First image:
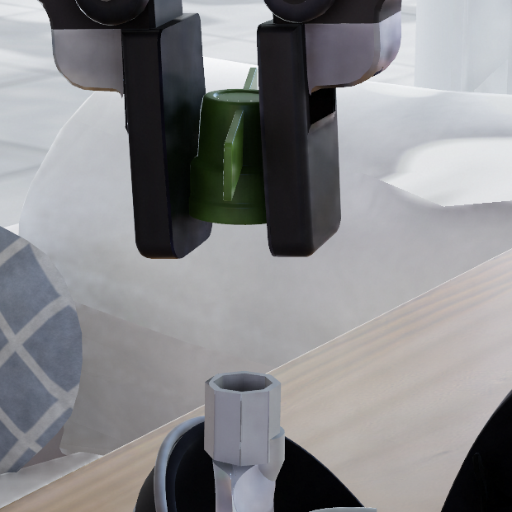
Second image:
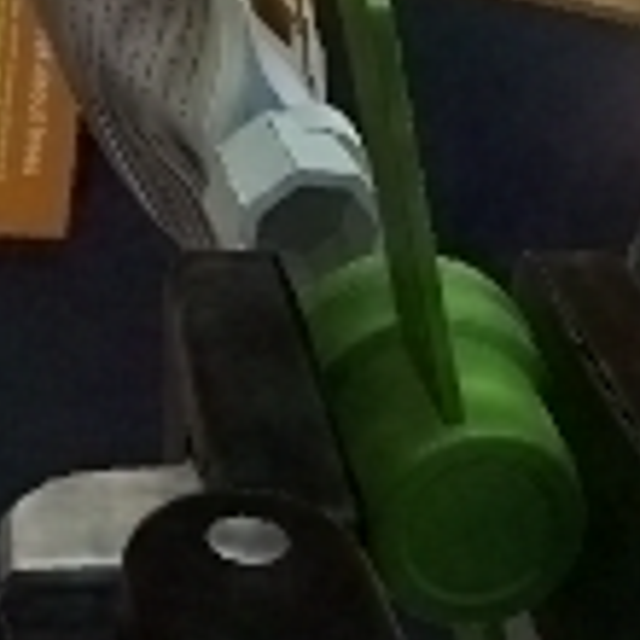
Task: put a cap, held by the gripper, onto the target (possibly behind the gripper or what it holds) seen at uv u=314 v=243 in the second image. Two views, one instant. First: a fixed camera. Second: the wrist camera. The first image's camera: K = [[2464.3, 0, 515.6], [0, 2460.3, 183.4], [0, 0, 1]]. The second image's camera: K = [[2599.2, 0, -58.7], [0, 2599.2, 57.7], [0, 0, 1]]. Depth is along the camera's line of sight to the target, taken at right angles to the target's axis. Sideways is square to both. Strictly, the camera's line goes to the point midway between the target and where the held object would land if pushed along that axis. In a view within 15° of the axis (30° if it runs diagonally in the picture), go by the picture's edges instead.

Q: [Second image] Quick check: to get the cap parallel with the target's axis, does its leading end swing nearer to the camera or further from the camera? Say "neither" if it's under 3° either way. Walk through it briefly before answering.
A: If it were straight, the cap would be seen about 30° from end-on
It's seen about 31° from end-on
Its back end leans 31 - 30 = 1° further from the camera, so its leading end points nearer to the camera
Final answer: neither
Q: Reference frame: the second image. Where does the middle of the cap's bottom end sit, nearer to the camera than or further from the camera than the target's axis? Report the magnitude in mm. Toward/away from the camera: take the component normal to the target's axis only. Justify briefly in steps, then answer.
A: The second image: leading end at [392, 378], target at [314, 243]
The first image: leading end at [240, 213], target at [242, 382]
Let g be the gap along the axis, d the offset away from the second image's camera, and s the offset to the right in the second image
s ≈ 0.0 mm
In the second image it looks 9.9 mm out along the axis: 0.45 g + 0.9 d = 9.9
In the first image it looks 27.9 mm out along the axis: 0.95 g - 0.3 d + 0.07 s = 27.9
Solving: g = 28.4 mm, d = -3.2 mm
Final answer: 3.2 mm nearer
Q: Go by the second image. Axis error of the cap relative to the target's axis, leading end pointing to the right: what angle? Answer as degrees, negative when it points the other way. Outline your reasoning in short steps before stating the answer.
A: Leading end at [392, 378]
20 mm back along its center line: [483, 534]
If it were straight, that would be at [480, 531]
The difference has a component of 1.9 px to the right
At about 17.56 px/mm, that's 1.9 / 17.56 = 0.1 mm
Its back end leans asin(0.1 / 20) = 0° that way
Final answer: 0
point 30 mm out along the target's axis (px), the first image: [245, 207]
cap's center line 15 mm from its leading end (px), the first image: [242, 124]
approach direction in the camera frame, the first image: [-0.04, 0.97, 0.23]
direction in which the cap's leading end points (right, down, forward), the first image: [-0.05, 0.97, 0.24]
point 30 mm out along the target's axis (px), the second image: [418, 426]
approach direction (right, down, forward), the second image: [-0.09, -0.32, 0.94]
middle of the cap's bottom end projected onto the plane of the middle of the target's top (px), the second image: [296, 212]
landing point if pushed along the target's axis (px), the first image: [239, 376]
